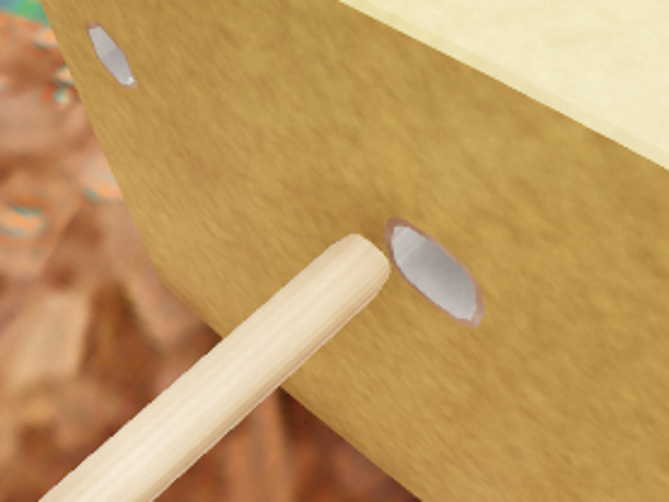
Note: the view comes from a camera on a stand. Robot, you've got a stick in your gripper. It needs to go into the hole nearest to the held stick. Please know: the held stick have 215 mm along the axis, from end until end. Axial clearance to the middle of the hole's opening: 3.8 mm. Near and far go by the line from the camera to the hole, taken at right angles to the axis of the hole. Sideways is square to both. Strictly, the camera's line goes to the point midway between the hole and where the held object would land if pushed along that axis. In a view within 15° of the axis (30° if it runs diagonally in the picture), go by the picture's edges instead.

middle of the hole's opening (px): (433, 273)
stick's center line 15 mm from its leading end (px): (237, 375)
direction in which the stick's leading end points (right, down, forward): [0.67, -0.59, 0.45]
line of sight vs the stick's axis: 67 deg
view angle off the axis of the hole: 65 deg
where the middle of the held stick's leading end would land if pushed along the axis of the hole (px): (402, 227)
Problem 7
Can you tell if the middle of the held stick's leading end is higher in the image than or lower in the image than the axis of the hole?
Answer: higher
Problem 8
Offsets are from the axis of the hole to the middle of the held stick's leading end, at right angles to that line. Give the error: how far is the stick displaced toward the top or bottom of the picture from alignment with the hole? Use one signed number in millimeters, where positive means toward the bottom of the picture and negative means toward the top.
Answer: -4.7 mm
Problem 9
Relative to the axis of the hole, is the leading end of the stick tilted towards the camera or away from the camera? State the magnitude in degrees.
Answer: 0 deg
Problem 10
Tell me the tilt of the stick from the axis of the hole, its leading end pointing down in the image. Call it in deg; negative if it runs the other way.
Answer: 0
